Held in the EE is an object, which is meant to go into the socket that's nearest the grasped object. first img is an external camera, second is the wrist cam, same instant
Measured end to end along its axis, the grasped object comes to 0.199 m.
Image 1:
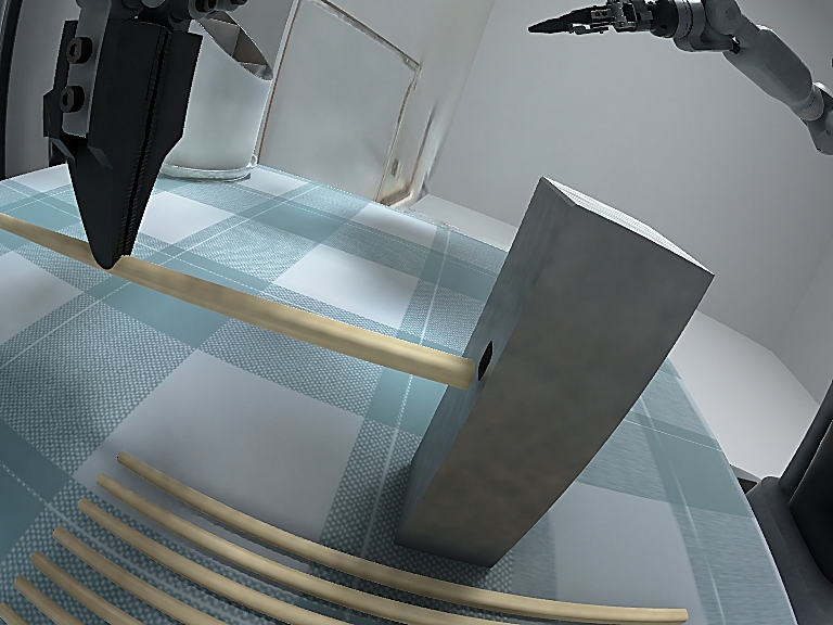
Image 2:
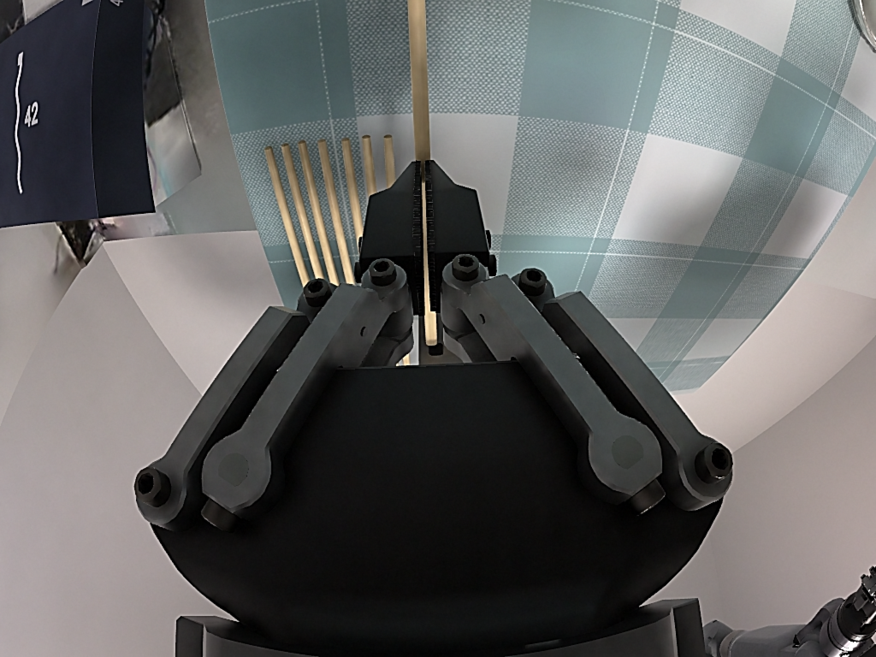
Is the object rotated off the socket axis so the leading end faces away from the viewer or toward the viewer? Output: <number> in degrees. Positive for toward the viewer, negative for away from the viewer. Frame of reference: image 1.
1
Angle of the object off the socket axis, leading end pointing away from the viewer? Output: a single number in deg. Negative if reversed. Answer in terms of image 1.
-1
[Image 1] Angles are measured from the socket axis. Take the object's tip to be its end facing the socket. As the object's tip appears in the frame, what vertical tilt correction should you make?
Tip tilted down
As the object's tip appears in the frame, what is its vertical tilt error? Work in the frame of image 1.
Tip tilted up
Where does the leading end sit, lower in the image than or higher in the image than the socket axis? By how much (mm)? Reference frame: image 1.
Lower, 4 mm
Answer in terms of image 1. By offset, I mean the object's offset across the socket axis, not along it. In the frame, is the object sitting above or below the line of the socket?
Below
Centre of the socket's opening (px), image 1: (485, 360)
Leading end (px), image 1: (471, 375)
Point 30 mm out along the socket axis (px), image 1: (354, 313)
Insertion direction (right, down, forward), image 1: [0.94, 0.34, 0.02]
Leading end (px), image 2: (431, 341)
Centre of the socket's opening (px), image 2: (435, 349)
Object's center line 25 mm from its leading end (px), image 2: (429, 307)
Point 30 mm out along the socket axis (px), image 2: (435, 310)
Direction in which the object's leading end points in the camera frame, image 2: [0.02, 0.66, 0.75]
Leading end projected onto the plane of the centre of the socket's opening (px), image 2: (431, 343)
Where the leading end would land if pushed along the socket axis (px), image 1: (479, 378)
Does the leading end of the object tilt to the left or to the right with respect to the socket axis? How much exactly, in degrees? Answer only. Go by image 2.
Right, 1 deg
